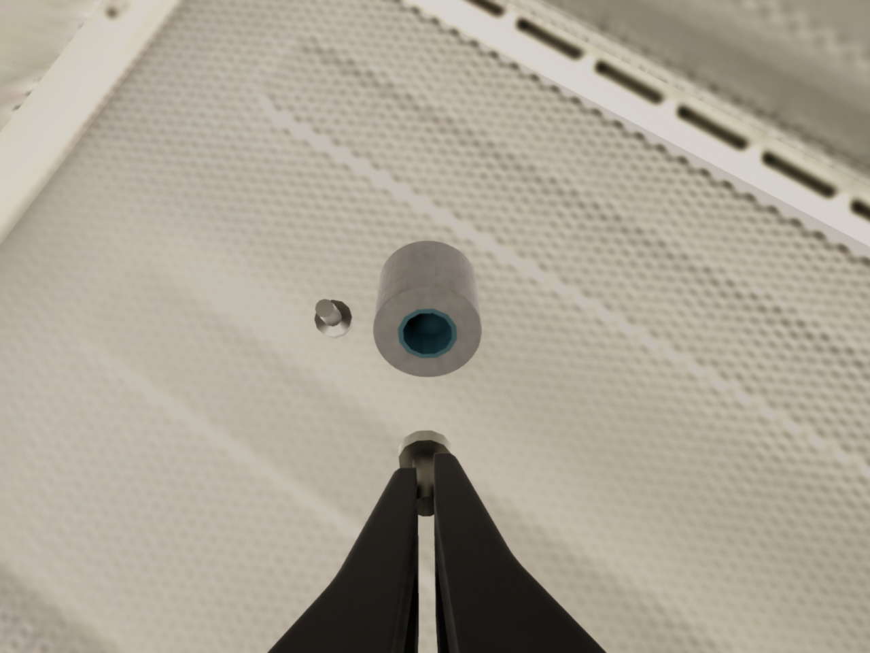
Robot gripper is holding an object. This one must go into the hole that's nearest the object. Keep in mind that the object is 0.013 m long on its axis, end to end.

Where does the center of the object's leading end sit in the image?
(425, 450)
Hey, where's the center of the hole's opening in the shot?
(427, 334)
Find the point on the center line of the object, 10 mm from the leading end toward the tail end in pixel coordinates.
(425, 492)
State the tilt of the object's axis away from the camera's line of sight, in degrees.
41.5°
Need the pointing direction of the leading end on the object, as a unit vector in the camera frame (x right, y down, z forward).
[-0.02, -0.52, 0.85]
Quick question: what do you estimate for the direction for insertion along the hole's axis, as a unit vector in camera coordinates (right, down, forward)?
[0.00, -0.54, 0.84]
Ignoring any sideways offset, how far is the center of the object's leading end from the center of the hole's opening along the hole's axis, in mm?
33 mm
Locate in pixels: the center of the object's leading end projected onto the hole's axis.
(426, 439)
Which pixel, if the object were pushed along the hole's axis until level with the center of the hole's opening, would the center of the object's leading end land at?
(426, 343)
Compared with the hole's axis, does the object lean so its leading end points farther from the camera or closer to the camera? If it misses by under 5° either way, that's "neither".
neither
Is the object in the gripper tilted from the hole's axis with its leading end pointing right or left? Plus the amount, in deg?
Left, 0.7°
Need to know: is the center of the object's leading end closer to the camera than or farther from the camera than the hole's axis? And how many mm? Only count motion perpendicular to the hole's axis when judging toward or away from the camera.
Farther, 2 mm
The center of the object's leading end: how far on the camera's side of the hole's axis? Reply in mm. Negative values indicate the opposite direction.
-2
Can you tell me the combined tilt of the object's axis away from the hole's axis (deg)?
1.2°
